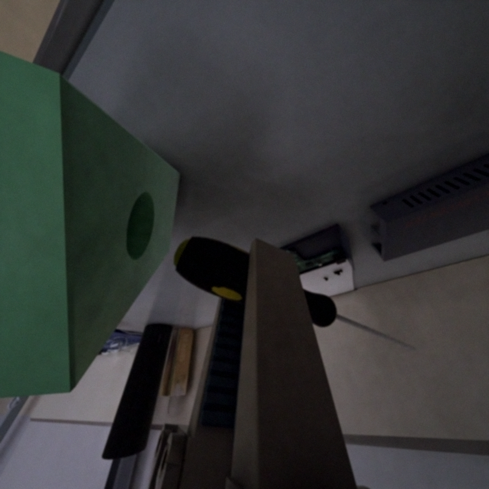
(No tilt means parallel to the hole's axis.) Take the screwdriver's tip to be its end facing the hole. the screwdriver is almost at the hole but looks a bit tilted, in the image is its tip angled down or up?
its tip is angled up.
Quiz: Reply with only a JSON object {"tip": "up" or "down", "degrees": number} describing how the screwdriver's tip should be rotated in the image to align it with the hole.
{"tip": "down", "degrees": 14.6}
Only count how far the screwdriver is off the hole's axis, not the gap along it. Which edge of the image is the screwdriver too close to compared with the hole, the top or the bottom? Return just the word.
bottom
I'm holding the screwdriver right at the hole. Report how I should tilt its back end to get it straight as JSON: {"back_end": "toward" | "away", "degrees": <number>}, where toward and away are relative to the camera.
{"back_end": "away", "degrees": 2.7}
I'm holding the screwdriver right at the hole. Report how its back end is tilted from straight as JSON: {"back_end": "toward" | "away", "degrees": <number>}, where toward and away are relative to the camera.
{"back_end": "toward", "degrees": 2.7}
